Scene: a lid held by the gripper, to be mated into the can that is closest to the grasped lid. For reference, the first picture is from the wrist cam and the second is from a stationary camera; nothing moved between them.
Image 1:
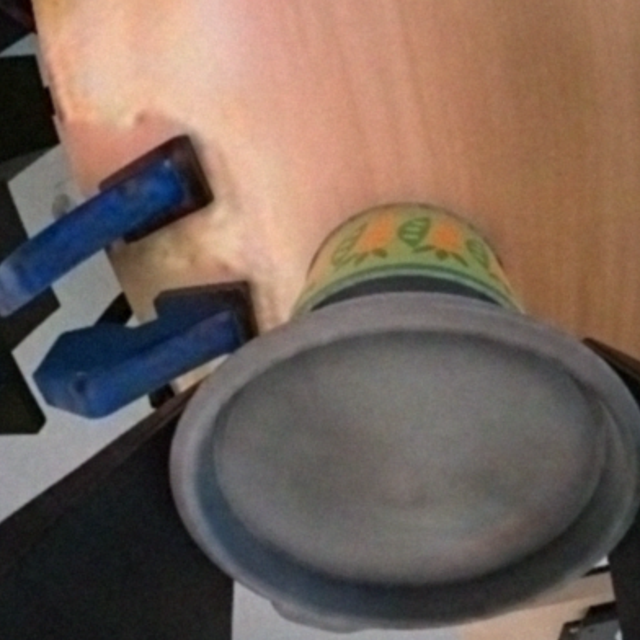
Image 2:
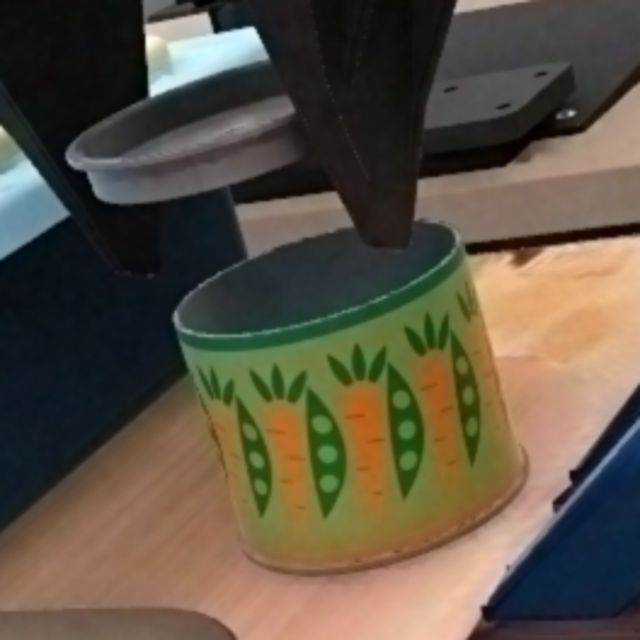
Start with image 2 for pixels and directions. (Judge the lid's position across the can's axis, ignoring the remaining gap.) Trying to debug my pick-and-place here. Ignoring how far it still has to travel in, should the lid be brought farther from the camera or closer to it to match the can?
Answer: Farther

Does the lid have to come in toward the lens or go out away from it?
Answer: out

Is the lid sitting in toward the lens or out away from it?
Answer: in

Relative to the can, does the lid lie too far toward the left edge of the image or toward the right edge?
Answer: It lies too far toward the left edge.
